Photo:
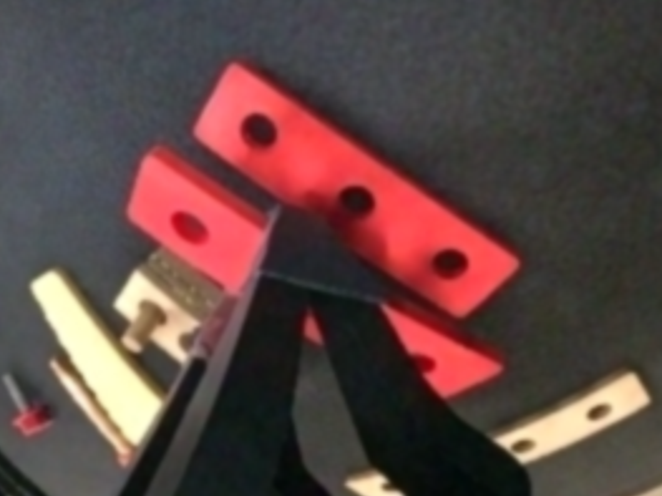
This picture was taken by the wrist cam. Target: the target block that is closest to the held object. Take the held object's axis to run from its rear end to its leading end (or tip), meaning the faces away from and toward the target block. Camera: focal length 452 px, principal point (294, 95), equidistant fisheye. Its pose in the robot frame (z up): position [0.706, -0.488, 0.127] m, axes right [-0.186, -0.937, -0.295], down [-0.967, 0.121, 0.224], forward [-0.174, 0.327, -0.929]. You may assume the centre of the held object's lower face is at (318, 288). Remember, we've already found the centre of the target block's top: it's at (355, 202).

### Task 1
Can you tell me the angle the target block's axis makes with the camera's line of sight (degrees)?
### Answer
28 degrees

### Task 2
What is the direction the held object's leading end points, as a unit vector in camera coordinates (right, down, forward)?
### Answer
[0.34, -0.43, 0.83]

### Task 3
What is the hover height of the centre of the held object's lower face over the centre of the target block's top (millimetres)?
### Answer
27.0 mm

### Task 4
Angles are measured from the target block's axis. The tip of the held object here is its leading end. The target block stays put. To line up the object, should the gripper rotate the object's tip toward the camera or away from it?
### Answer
Rotate the tip 13° away from the camera.

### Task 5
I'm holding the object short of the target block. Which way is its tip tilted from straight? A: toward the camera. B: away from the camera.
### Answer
A

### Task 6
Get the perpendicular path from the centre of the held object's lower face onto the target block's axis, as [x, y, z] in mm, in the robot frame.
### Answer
[12.2, -6.8, 0.0]

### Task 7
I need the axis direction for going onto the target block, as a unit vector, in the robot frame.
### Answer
[0.00, 0.00, -1.00]

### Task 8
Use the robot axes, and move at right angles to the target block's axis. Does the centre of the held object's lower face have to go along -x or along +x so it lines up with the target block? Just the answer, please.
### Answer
+x

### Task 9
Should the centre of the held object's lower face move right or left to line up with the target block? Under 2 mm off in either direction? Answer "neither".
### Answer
neither

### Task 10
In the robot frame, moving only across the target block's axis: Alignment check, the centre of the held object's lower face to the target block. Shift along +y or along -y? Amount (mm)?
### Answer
-y, 6.8 mm

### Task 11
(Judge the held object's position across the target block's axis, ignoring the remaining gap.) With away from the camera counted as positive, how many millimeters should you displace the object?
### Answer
-13.9 mm

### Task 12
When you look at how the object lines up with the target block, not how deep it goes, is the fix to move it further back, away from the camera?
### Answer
No
